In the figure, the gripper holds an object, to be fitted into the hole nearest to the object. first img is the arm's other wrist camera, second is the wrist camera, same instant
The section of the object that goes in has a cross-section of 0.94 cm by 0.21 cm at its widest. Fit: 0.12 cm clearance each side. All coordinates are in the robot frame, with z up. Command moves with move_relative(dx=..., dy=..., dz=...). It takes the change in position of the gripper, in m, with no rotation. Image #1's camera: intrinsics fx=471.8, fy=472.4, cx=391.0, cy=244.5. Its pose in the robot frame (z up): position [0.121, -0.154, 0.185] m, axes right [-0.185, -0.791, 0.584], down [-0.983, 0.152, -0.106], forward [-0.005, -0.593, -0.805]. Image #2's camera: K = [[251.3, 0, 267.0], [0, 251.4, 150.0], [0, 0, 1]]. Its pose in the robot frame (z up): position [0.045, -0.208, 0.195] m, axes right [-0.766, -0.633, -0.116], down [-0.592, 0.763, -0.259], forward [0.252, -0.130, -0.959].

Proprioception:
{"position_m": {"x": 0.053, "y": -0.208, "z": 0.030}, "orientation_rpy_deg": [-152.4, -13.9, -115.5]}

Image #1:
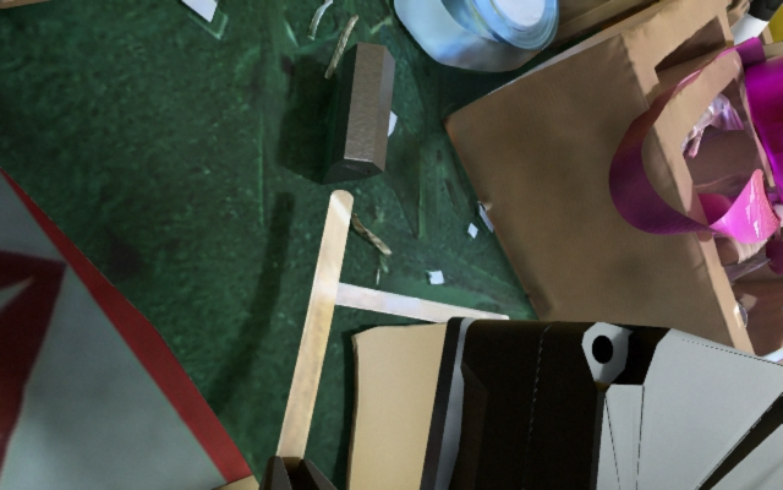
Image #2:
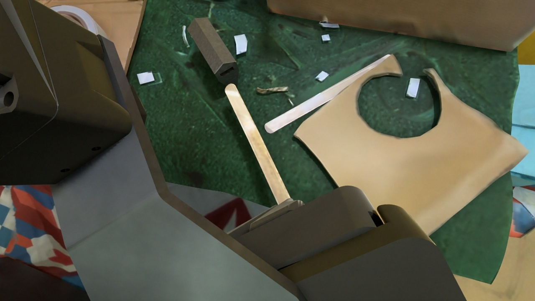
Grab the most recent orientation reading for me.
[-152.4, -13.9, -115.5]

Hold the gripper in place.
move_relative(dx=0.000, dy=0.000, dz=0.000)
